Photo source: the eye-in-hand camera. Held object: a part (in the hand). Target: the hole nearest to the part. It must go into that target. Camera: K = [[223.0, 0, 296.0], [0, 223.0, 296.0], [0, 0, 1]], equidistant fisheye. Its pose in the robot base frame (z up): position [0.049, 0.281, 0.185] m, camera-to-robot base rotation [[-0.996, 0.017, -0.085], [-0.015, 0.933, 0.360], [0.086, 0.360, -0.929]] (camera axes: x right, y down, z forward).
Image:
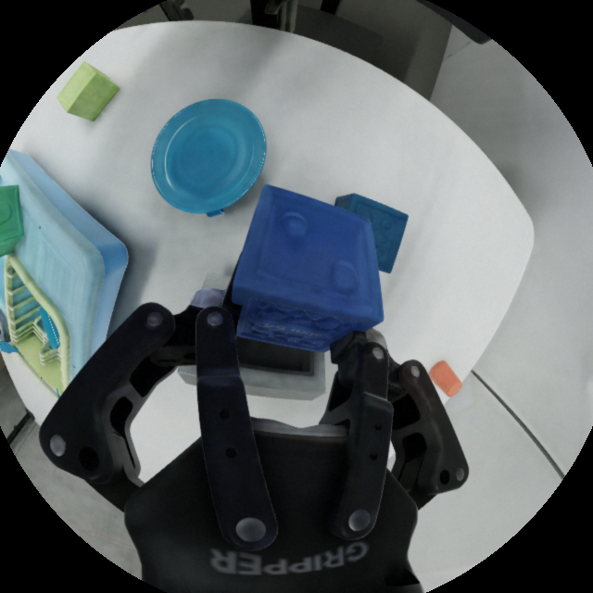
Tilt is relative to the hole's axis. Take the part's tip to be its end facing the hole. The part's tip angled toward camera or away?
away

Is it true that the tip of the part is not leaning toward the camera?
Yes
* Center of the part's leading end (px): (283, 300)

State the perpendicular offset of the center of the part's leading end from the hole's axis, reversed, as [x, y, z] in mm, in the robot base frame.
[-1.1, 0.0, -0.5]

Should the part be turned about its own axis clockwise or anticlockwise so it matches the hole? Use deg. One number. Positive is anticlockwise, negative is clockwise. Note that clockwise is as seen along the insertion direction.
0.8

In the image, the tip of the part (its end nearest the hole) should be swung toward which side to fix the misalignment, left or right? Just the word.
right

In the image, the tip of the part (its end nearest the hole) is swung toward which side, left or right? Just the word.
left

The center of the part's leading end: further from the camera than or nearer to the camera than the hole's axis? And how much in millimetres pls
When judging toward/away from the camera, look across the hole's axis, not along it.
1 mm nearer

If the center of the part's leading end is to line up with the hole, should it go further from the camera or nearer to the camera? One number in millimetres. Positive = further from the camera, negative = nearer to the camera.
1
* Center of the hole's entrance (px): (273, 331)
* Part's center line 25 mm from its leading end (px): (297, 278)
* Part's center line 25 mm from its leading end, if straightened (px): (294, 271)

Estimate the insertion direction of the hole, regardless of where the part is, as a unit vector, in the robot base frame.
[0.19, 0.82, -0.53]

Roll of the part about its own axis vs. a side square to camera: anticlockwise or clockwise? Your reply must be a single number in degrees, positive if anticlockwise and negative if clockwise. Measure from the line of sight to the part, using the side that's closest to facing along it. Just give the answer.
21.8
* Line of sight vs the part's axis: 29.5°
